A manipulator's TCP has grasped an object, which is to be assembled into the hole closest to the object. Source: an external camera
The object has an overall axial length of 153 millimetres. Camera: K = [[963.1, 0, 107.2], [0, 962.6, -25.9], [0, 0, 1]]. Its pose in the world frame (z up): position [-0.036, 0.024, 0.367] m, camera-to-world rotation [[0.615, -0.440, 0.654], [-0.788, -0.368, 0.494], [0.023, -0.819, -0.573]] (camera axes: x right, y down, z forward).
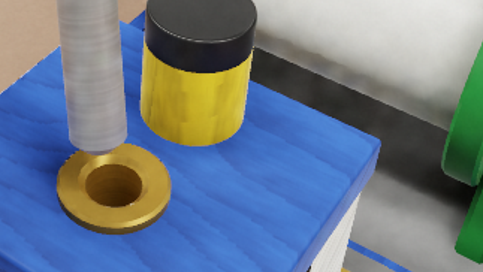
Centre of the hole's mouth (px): (113, 180)
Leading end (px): (99, 146)
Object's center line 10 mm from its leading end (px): (93, 83)
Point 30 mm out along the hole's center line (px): (120, 19)
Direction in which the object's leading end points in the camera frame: [0.07, 0.92, 0.37]
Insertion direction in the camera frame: [-0.02, 0.82, 0.57]
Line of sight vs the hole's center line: 43°
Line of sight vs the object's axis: 58°
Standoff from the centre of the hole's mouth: 10 mm
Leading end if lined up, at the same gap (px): (115, 129)
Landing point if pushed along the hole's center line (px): (98, 198)
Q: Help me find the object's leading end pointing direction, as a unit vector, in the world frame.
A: [-0.12, -0.21, -0.97]
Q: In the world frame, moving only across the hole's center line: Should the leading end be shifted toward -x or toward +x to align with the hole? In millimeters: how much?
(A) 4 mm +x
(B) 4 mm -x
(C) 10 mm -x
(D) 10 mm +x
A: A
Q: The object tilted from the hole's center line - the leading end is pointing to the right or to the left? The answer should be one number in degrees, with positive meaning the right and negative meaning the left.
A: 6
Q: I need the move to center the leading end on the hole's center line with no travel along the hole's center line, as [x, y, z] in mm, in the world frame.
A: [4.2, 0.3, 0.0]
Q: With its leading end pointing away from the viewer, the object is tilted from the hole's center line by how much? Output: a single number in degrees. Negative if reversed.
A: -13
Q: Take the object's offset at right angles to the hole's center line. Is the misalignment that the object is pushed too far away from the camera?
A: No
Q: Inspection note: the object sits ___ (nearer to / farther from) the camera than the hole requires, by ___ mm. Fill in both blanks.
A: Nearer to, 4 mm
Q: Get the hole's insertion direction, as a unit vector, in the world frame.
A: [0.00, 0.00, -1.00]
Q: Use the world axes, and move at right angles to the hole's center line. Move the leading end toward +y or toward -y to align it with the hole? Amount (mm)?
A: 0 mm
